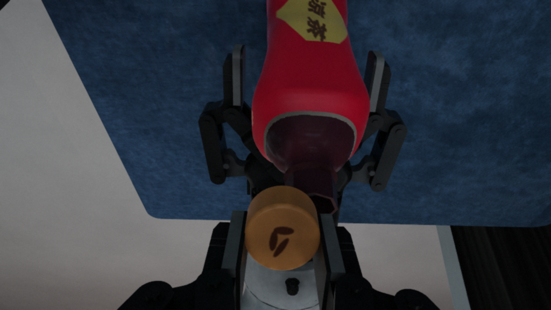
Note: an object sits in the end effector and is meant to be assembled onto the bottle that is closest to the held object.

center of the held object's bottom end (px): (281, 217)
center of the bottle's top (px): (311, 208)
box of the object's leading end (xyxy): [246, 185, 316, 247]
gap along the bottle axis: 10.6 mm
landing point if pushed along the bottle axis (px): (282, 197)

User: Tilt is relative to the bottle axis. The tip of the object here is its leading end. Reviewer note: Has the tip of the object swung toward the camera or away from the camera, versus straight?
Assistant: The tip has swung 30° away from the camera.

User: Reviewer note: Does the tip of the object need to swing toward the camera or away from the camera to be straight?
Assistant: The tip needs to swing 30° toward the camera.

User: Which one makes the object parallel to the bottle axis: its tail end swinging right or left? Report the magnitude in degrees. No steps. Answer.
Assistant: left, 2°

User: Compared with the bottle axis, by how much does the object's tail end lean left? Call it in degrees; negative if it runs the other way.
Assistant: -2

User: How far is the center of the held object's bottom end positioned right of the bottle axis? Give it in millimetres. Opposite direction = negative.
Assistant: -13.1

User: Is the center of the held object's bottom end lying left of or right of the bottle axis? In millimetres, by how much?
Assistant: left, 13.1 mm

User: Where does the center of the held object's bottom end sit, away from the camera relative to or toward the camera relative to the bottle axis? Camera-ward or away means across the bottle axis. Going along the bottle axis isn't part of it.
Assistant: toward

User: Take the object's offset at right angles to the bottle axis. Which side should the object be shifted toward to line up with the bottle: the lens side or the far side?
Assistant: the far side
